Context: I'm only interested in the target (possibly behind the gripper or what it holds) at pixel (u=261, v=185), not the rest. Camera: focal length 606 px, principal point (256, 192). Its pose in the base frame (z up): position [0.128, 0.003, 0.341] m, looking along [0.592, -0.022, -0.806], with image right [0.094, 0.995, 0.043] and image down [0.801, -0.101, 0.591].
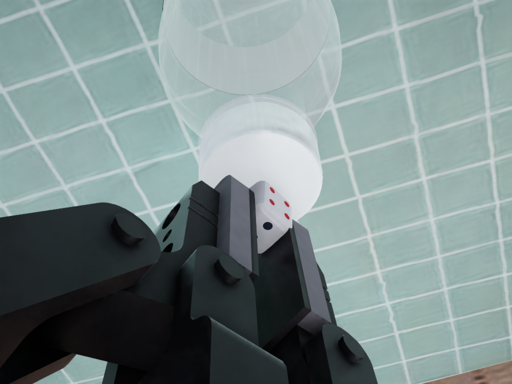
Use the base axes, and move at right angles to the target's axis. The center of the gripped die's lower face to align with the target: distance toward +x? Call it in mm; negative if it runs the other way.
-2.3

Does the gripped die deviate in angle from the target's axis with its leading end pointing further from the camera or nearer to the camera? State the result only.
Further

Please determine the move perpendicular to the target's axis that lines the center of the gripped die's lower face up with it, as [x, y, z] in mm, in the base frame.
[-2.3, 0.3, 0.0]

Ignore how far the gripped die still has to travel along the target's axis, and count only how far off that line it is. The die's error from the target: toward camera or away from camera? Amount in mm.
Away from camera, 2.3 mm.

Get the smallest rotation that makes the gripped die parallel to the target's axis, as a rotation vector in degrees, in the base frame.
[-4, 5, 0]

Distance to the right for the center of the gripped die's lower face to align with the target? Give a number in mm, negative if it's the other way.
0.3

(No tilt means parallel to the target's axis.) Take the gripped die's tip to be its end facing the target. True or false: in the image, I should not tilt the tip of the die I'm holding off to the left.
False

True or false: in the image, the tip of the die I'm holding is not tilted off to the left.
True
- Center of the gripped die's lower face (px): (261, 203)
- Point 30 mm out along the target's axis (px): (268, 273)
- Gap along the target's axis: 3.9 mm
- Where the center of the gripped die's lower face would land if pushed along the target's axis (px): (260, 193)
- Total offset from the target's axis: 2.3 mm
